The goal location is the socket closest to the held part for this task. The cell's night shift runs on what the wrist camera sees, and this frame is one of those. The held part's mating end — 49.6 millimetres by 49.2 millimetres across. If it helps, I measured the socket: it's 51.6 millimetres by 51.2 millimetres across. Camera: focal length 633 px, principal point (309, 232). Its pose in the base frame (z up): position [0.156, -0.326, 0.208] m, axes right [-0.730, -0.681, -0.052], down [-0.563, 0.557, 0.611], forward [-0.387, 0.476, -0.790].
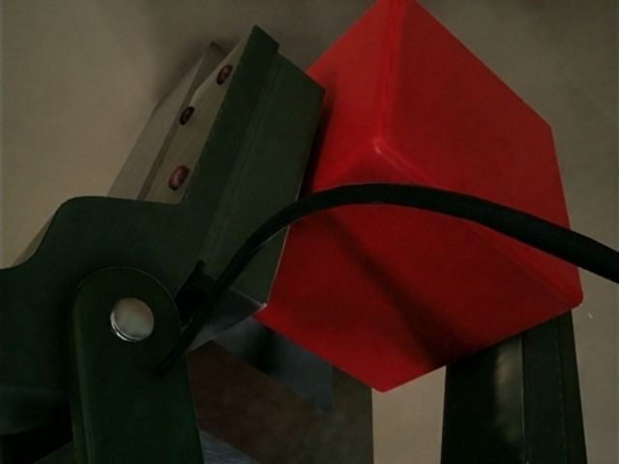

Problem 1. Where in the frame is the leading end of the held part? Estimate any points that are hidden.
(310, 255)
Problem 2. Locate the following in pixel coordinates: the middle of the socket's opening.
(259, 280)
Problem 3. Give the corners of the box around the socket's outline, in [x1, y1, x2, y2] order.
[145, 162, 336, 415]
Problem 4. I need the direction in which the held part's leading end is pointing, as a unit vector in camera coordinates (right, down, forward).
[-0.62, 0.47, 0.62]
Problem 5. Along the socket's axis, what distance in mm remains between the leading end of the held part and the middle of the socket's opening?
18 mm
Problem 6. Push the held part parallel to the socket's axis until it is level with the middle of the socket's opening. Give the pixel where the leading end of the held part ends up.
(260, 295)
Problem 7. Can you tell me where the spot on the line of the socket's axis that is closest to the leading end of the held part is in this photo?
(308, 240)
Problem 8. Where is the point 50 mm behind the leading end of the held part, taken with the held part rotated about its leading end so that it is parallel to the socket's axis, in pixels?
(490, 113)
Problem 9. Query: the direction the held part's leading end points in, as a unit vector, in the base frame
[-0.05, 0.98, -0.17]
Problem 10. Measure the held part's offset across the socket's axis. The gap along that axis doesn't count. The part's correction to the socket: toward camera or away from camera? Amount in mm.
Away from camera, 3 mm.
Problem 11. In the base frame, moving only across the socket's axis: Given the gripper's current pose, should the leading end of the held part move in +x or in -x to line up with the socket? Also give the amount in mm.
+x, 1 mm
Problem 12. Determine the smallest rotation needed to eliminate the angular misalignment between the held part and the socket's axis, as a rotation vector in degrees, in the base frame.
[10, 0, -3]
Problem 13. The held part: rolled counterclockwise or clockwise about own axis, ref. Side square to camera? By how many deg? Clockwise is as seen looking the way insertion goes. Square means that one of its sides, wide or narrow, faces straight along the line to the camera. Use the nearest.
counterclockwise, 31°
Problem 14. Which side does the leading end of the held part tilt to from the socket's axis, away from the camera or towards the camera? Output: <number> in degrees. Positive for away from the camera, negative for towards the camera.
+10
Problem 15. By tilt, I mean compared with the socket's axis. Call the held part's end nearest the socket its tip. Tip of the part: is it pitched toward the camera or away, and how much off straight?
Away, 10°
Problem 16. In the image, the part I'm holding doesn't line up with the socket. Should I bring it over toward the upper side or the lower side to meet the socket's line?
upper
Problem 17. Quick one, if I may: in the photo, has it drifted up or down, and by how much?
Down, 3 mm
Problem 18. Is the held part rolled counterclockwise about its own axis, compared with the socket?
yes
